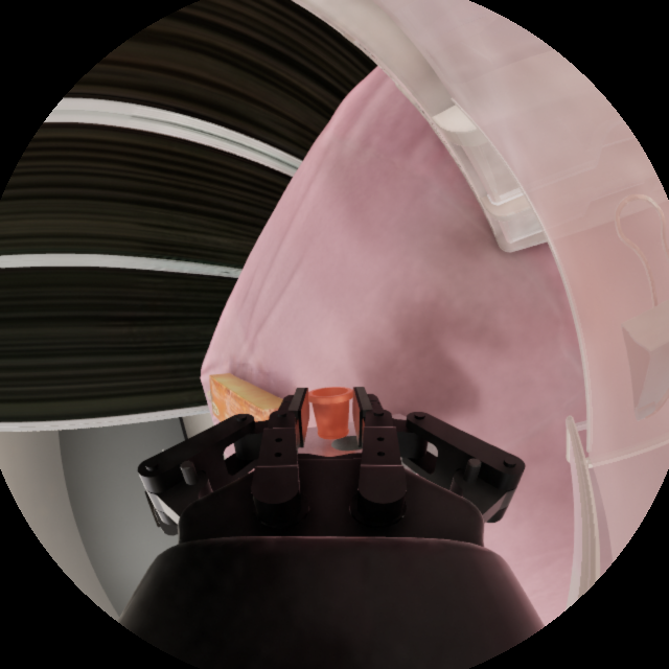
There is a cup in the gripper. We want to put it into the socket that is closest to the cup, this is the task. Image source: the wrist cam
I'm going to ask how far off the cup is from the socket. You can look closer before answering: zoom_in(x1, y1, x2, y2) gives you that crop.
zoom_in(280, 340, 420, 480)
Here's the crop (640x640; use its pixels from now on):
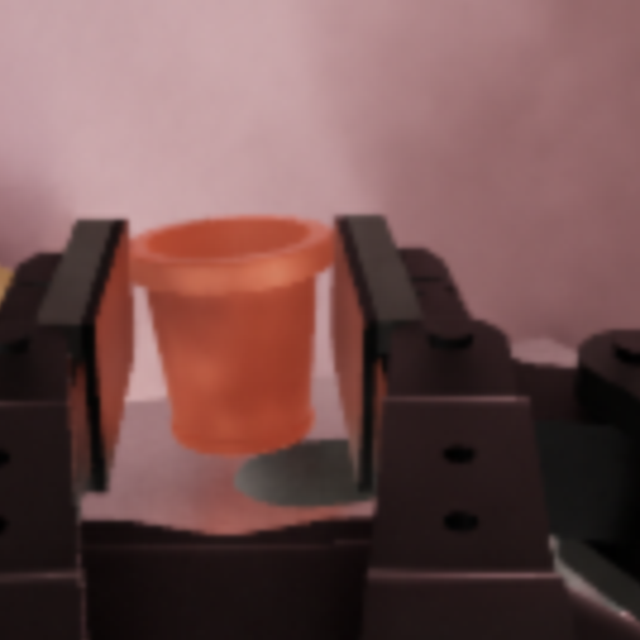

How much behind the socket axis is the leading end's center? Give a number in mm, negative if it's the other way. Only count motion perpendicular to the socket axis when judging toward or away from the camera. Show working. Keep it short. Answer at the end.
Leading end at (243, 428), socket at (327, 470)
Gap along the axis ≈ 6.3 mm
Pushed straight in, it lands at (247, 467)
Its miss has a component of 11.0 px away from the viewer
Scale that way ≈ 2.46 px/mm
Offset = 11.0 / 2.46 = 4.5 mm
So: 4.5

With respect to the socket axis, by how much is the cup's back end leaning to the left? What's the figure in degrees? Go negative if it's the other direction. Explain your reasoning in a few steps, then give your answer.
Leading end at (243, 428)
20 mm back along its center line: (232, 301)
If it were straight, that would be at (230, 299)
The difference has a component of 2.4 px to the right
At about 6.99 px/mm, that's 2.4 / 6.99 = 0.3 mm
Its back end leans asin(0.3 / 20) = 1° that way, so its leading end points to the left
So: -1
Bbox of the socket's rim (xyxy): [233, 438, 420, 508]
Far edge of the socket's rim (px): (321, 439)
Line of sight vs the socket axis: 68 degrees
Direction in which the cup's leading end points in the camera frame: [0.07, 1.00, 0.00]
